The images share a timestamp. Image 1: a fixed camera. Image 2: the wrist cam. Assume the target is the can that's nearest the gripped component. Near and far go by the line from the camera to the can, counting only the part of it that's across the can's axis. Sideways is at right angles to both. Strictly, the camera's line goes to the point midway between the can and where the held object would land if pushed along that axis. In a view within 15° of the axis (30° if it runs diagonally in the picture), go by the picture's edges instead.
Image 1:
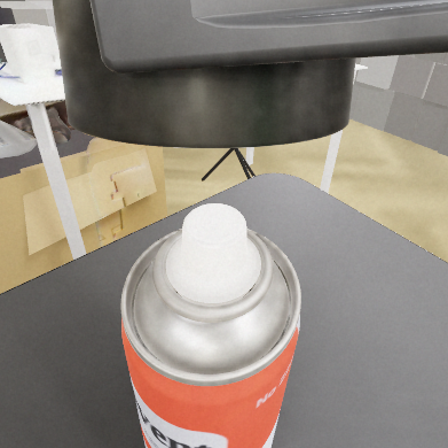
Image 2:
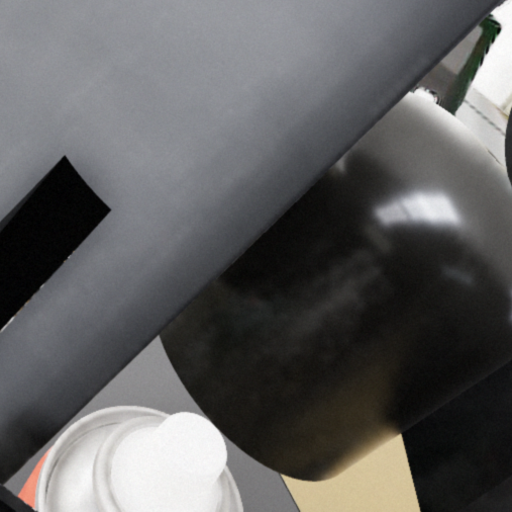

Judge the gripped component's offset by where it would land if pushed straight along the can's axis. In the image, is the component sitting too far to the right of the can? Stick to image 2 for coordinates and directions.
No
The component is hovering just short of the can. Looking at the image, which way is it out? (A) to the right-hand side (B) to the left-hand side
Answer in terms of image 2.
B
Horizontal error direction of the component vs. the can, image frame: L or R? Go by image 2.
L
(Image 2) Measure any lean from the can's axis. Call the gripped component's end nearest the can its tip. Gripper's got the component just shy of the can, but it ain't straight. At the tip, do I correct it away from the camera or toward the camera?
Away
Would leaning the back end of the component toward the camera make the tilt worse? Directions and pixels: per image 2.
No
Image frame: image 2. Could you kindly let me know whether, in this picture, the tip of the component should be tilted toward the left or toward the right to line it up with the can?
The tip should be tilted toward the right.
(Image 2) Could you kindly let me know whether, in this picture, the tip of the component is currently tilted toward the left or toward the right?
The tip is tilted toward the left.
